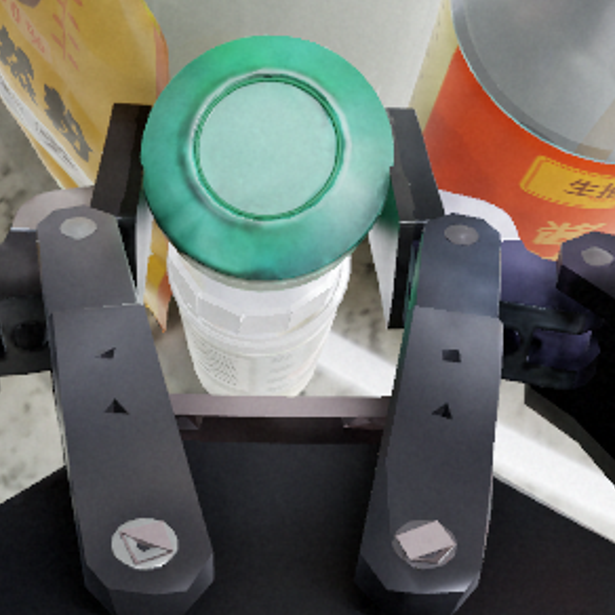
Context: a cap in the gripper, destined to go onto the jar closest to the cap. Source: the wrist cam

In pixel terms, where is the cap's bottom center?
x=267, y=178
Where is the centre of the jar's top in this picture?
x=259, y=229
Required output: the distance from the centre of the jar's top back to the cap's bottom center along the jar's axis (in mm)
21.7
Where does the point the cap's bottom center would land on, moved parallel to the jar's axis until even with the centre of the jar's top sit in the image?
x=262, y=220
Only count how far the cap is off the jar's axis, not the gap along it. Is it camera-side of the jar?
No.
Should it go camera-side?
Yes.
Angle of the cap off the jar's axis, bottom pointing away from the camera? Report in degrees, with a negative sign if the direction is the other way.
7
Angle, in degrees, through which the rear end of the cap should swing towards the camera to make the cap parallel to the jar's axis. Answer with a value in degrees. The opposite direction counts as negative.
-7
